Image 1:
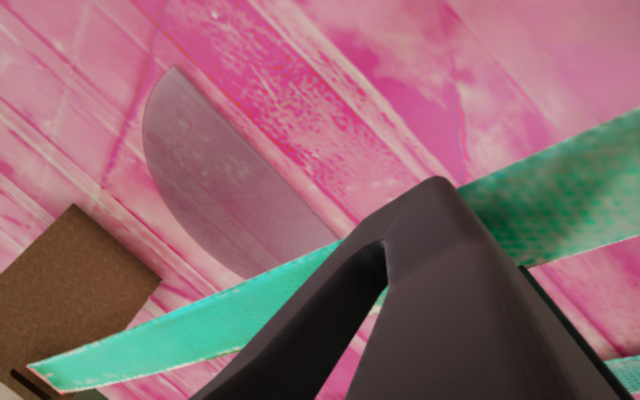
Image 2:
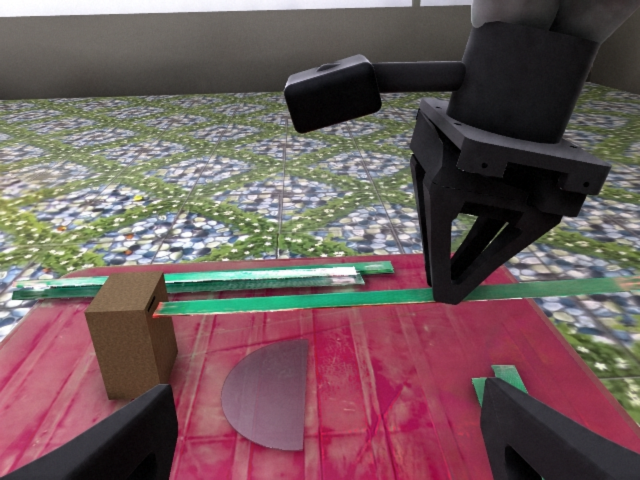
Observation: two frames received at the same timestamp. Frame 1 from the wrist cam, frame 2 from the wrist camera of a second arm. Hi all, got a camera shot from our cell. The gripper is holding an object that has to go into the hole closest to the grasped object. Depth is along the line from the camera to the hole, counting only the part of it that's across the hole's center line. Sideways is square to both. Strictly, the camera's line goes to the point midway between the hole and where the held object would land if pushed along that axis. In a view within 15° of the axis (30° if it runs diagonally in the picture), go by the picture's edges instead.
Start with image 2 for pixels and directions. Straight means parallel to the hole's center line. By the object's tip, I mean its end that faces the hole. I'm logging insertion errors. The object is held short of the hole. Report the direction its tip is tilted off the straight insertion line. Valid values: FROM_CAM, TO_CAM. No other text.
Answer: FROM_CAM
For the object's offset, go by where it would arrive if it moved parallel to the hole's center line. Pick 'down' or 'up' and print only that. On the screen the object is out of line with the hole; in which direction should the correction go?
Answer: up
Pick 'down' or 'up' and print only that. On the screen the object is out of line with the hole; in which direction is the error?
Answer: down
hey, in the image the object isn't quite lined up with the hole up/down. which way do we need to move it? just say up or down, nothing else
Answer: up
